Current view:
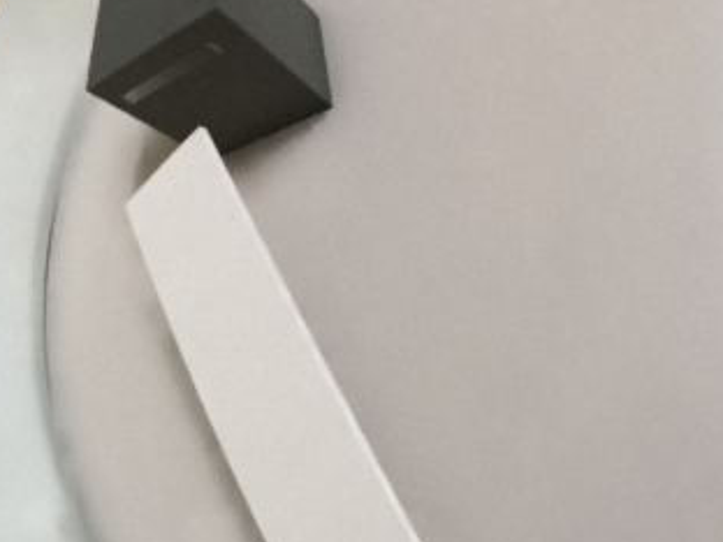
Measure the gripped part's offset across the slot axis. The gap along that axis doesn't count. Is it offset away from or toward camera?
Toward
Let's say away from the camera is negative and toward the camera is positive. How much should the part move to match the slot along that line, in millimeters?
-2.6 mm
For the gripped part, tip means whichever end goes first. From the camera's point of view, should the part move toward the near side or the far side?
Toward the far side.
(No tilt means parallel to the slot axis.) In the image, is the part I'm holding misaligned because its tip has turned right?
No
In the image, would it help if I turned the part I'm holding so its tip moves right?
Yes
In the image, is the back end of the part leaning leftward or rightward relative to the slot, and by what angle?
Rightward, 18.4°
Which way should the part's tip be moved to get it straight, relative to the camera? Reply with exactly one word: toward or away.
toward
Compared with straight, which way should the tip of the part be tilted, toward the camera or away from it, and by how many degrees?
Toward the camera, 11.1°
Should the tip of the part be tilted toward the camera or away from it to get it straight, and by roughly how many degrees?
Toward the camera, 11.1°
